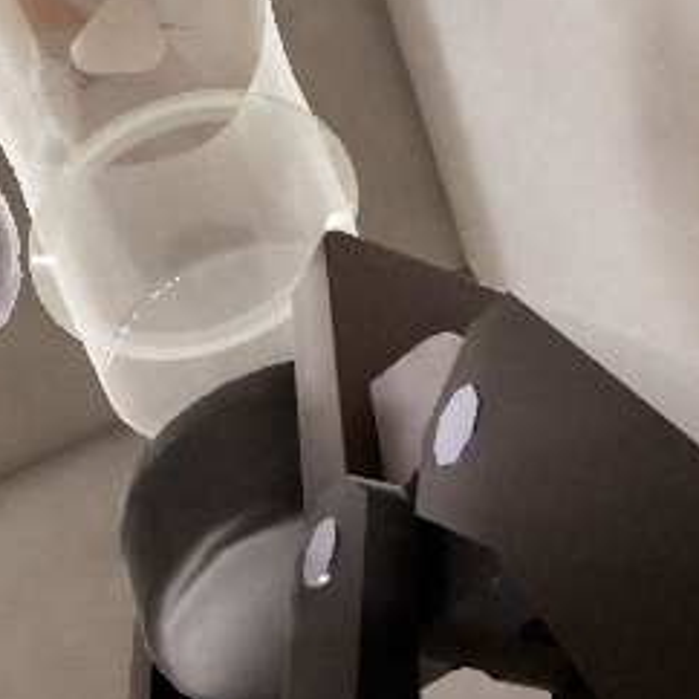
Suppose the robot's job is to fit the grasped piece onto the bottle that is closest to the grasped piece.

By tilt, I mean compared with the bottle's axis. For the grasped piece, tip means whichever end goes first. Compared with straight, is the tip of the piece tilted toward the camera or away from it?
The tip is tilted 6.5° away from the camera.
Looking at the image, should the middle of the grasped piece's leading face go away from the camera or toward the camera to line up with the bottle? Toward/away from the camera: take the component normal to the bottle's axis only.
Toward
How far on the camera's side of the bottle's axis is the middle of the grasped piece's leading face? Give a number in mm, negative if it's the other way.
-8
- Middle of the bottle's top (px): (247, 354)
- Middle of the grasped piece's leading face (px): (308, 496)
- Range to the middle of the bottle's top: 14.0 cm
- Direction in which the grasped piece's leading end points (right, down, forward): [-0.20, -0.62, 0.76]
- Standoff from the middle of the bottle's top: 14 mm
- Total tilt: 7.6°
